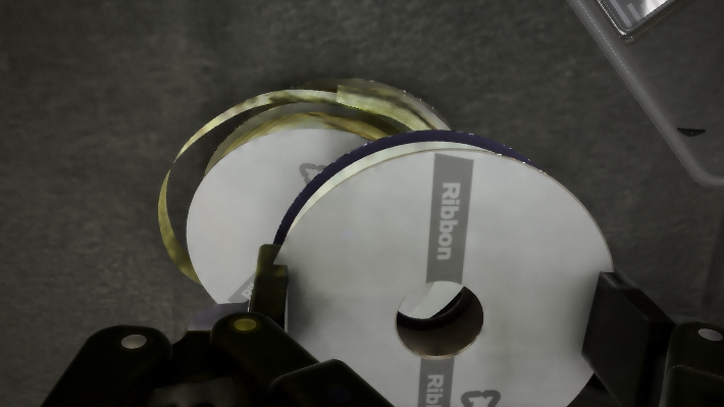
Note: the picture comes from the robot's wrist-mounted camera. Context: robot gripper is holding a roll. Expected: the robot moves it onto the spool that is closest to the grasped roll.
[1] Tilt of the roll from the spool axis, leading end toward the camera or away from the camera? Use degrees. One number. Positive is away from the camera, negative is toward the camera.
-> 11

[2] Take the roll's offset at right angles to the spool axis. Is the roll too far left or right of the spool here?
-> right

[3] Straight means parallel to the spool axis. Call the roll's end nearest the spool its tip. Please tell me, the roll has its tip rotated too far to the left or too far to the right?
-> Too far to the left.

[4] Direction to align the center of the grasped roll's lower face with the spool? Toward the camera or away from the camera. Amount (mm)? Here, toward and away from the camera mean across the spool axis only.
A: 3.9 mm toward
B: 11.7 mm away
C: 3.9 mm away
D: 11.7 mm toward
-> B

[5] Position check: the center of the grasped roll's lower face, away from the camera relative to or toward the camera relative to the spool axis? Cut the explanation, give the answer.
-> Toward
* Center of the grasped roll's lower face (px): (425, 283)
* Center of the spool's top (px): (315, 247)
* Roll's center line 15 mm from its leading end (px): (435, 312)
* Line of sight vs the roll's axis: 29 degrees
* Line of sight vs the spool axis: 35 degrees
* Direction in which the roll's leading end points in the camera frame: [-0.04, -0.32, 0.95]
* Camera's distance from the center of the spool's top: 20.6 cm
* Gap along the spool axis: 33.7 mm
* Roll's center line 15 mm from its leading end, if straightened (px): (430, 321)
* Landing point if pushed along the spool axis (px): (415, 215)
